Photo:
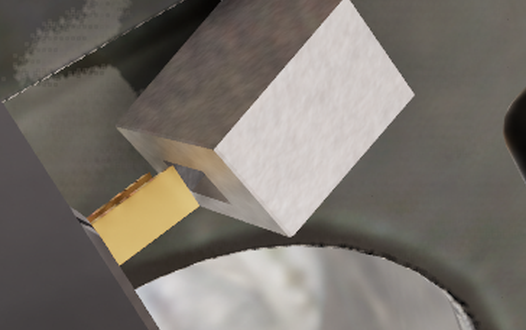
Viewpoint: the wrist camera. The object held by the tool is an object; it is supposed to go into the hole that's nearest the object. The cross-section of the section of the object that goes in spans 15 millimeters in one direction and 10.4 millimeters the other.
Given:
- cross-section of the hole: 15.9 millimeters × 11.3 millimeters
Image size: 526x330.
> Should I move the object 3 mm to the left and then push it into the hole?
No. That move goes the wrong way. Tilt the object's back end 12° to the right and 10° away from the viewer, pivoting on its leading end. Roll it 18° clockwise, as seen from its back end. Move the object 3 mm to the right. Then slide it straight in.
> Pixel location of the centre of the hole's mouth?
(196, 181)
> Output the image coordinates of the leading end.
(171, 189)
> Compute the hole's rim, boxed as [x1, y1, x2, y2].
[162, 160, 232, 205]
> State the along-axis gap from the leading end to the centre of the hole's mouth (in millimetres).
5
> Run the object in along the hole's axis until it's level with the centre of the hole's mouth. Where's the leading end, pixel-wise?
(185, 173)
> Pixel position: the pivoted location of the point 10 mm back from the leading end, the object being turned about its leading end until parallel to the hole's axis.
(142, 223)
